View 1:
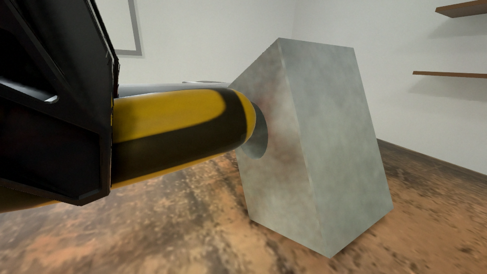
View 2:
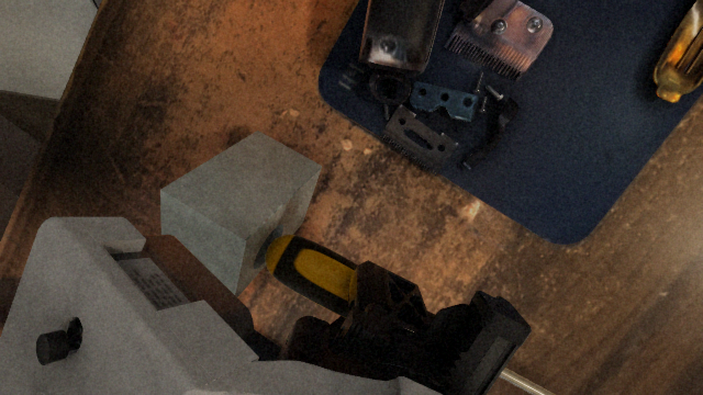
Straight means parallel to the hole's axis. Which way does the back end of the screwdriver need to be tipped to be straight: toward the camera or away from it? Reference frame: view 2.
The back end needs to be tipped toward the camera.
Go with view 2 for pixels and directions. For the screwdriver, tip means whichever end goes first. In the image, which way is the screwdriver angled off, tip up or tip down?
Tip down
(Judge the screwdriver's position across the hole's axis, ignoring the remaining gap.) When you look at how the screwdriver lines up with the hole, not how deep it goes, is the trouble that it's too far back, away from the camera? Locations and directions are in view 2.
No
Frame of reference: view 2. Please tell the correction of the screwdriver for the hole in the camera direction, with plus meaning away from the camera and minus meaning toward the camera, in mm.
+9.8 mm
